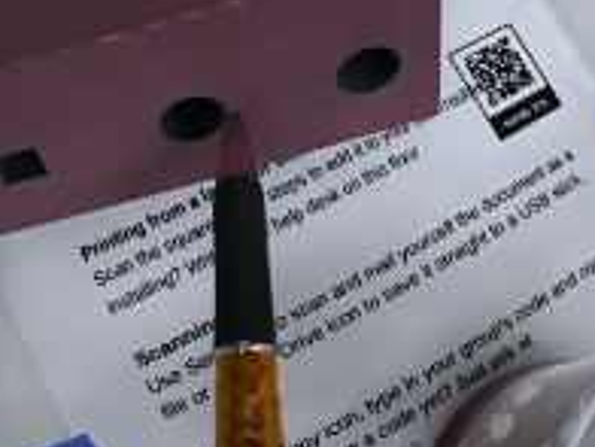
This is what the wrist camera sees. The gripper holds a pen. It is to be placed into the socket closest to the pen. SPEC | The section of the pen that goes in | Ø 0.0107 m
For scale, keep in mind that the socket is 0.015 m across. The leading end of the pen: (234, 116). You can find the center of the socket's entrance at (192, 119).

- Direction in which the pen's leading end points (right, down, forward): [-0.04, -0.76, 0.64]
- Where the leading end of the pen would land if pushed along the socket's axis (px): (231, 102)
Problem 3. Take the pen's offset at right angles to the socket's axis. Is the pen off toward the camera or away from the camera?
toward the camera
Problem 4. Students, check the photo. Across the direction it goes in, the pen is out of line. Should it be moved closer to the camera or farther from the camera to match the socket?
Farther
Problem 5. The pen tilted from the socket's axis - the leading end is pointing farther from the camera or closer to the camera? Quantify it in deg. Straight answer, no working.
0.3° closer
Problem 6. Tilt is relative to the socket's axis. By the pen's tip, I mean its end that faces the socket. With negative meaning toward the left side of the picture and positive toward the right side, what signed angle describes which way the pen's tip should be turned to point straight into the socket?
-10.3°
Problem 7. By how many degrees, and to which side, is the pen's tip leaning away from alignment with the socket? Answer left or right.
10.3 degrees, right
